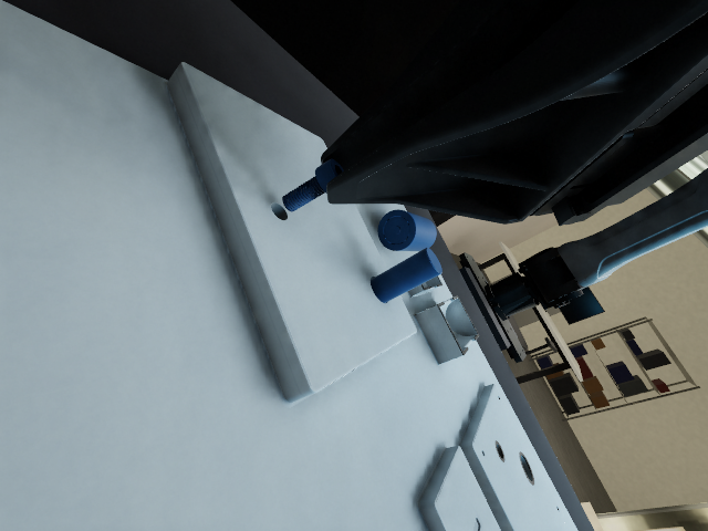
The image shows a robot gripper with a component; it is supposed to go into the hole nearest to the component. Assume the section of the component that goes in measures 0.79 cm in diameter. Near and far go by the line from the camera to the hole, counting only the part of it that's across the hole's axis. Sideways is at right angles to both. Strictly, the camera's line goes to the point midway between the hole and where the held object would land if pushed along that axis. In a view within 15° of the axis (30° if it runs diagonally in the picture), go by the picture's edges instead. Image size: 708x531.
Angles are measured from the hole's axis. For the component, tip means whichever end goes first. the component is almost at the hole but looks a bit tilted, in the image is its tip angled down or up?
its tip is angled up.
